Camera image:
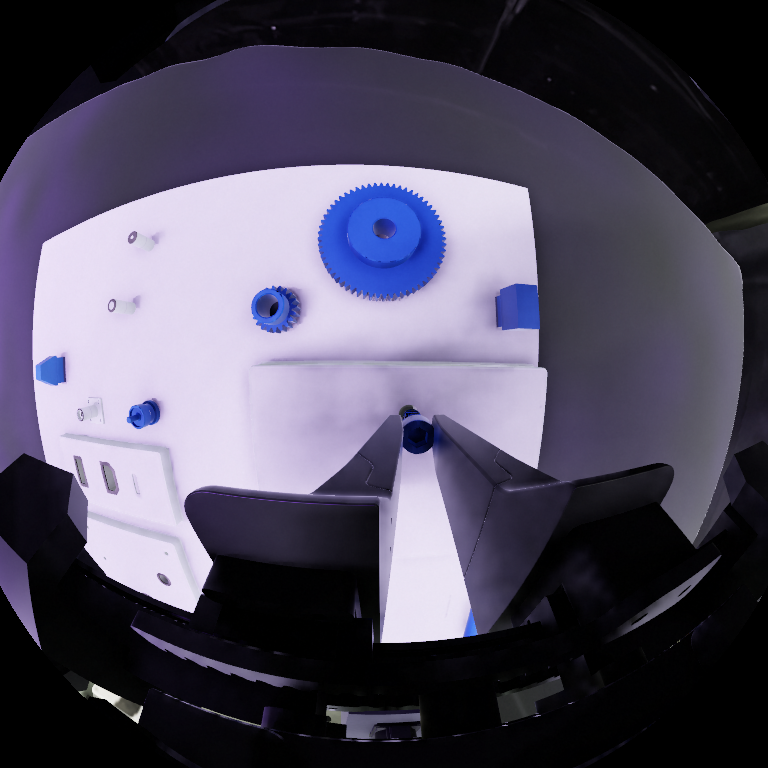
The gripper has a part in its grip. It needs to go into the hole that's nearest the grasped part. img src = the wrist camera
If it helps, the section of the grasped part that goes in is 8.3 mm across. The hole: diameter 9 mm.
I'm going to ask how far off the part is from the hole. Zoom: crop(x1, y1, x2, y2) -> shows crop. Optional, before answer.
crop(370, 370, 470, 470)
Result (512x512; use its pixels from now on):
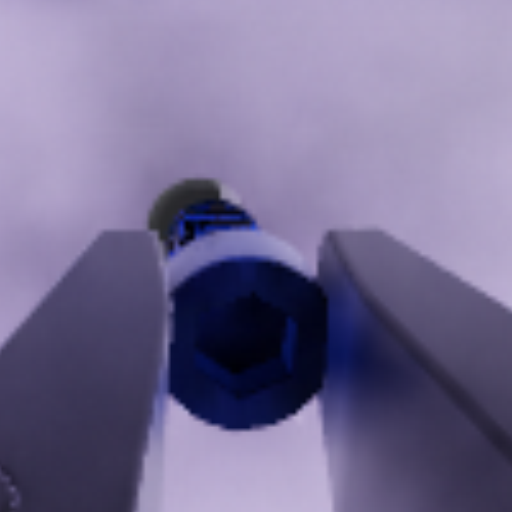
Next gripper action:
Swing the part's back end 6 degrees right, pivoting on its leading end. Then slide it straight in.
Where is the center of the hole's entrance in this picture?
(197, 228)
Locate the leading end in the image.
(212, 243)
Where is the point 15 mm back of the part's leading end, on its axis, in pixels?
(225, 292)
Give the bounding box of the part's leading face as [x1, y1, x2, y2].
[165, 197, 260, 289]
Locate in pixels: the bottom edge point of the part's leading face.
(211, 290)
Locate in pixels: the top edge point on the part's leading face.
(213, 197)
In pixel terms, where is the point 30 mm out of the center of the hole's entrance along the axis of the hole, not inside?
(264, 316)
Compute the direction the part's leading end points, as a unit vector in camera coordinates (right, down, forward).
[0.02, -0.14, 0.99]
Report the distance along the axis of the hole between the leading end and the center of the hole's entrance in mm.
6 mm
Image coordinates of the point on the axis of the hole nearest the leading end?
(208, 242)
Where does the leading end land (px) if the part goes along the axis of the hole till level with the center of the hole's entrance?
(202, 229)
